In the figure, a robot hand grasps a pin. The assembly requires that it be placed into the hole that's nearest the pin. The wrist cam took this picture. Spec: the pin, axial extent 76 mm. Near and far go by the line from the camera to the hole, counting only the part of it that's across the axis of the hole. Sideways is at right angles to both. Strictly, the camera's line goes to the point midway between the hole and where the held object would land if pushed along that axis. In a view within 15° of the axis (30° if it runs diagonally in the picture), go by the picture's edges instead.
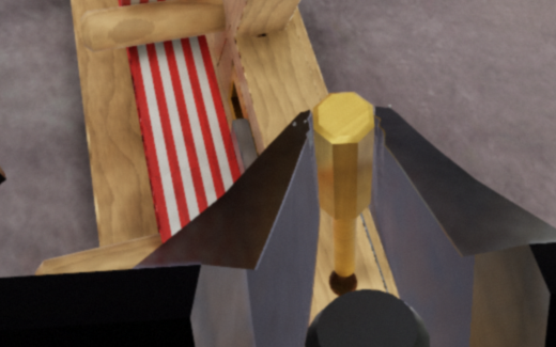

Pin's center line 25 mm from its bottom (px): (344, 228)

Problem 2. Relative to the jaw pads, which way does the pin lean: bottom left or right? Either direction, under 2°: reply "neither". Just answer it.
neither
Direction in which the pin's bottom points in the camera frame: [0.00, 0.67, 0.75]
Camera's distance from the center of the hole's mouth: 19.9 cm
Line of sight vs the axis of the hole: 20°
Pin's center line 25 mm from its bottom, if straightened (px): (363, 234)
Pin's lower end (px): (344, 267)

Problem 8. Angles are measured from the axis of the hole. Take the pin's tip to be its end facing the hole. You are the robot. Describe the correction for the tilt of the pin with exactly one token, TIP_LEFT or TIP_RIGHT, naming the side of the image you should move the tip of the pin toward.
TIP_LEFT

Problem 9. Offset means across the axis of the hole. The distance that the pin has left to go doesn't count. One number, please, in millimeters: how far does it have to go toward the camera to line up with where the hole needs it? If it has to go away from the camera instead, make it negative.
+2.5 mm

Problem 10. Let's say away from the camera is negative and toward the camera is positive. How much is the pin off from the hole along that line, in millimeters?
-2.5 mm
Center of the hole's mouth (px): (343, 281)
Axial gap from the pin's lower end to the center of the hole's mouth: 2.4 mm
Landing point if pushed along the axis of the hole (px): (343, 270)
